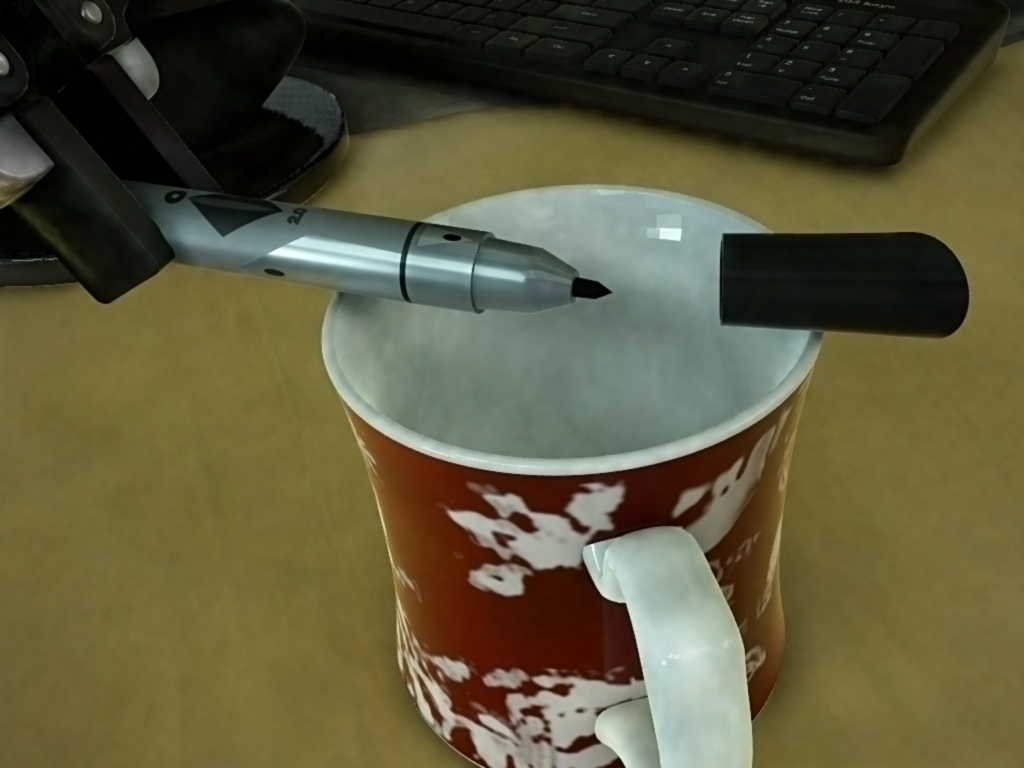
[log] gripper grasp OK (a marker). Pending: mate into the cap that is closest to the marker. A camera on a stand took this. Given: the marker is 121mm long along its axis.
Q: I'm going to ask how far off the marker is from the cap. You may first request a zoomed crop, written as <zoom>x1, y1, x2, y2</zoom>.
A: <zoom>440, 100, 790, 450</zoom>
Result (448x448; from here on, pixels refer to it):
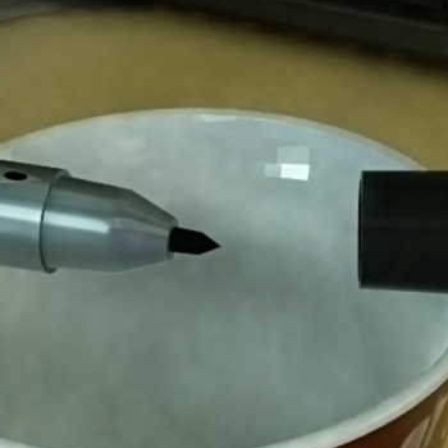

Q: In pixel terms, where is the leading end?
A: (221, 246)

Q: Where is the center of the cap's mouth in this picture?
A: (360, 230)

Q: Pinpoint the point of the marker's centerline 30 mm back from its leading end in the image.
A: (18, 215)

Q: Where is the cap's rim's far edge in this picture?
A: (359, 230)

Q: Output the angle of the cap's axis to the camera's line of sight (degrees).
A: 89°

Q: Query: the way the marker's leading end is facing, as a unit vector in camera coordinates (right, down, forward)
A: [0.95, 0.17, -0.27]

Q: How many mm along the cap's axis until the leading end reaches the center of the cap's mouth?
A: 19 mm

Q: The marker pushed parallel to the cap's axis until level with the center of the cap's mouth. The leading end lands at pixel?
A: (359, 247)

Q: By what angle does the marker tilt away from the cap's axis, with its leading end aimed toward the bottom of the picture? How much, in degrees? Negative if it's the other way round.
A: 8

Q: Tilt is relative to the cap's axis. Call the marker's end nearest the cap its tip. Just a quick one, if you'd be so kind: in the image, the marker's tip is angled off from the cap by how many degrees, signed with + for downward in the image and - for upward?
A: +8°

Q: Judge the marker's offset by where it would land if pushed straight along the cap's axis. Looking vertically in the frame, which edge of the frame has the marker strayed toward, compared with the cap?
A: The bottom edge

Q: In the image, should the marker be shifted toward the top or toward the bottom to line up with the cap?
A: Toward the top

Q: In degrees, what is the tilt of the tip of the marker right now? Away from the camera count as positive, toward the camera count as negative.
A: -6°

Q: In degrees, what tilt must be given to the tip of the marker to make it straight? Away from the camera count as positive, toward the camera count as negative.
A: +6°
